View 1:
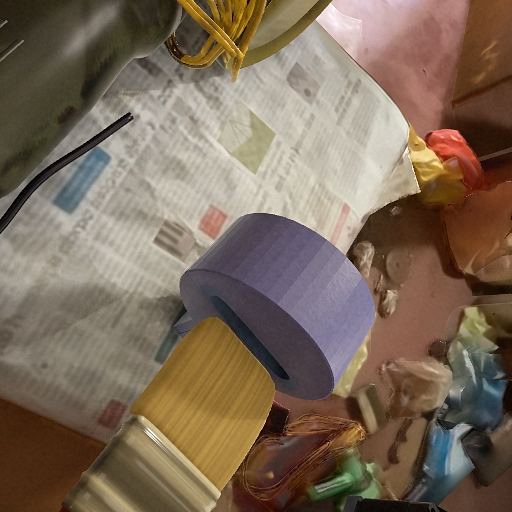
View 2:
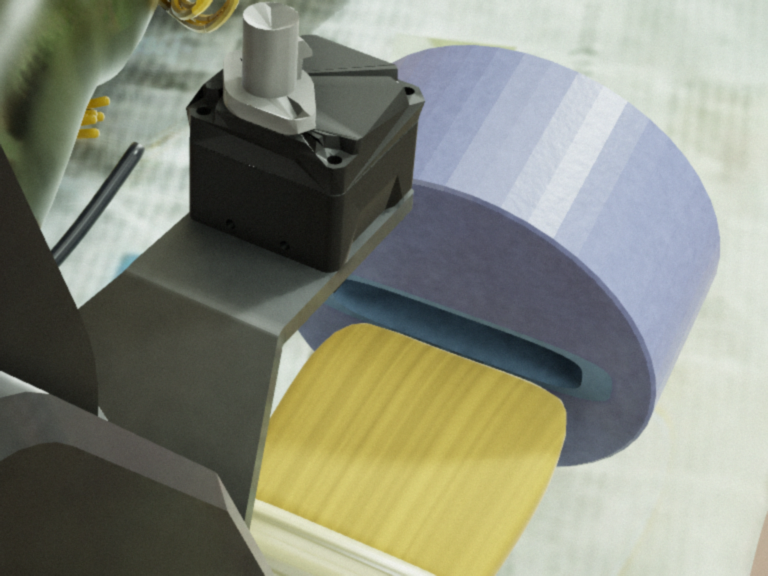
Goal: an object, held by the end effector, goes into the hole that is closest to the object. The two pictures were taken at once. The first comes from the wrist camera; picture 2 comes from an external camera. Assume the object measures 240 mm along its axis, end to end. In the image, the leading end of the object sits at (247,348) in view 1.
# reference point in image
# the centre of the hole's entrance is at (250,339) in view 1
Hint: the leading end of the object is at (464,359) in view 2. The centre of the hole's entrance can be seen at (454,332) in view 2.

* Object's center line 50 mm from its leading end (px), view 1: (189,432)
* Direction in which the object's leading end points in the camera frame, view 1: [0.50, -0.62, 0.61]
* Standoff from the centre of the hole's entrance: 3.2 mm
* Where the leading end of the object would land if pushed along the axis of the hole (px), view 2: (470,348)
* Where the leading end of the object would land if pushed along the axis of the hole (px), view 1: (251,344)
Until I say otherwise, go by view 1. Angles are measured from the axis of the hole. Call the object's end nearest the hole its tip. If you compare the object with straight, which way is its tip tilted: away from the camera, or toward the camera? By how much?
Away from the camera, 7 degrees
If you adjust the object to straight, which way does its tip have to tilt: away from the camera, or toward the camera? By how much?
Toward the camera, 7 degrees
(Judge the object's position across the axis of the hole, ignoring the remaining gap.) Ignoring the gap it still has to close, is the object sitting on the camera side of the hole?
No
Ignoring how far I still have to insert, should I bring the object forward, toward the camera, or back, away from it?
I should bring it forward.
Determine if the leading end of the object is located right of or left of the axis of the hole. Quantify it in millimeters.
Right, 1.8 mm
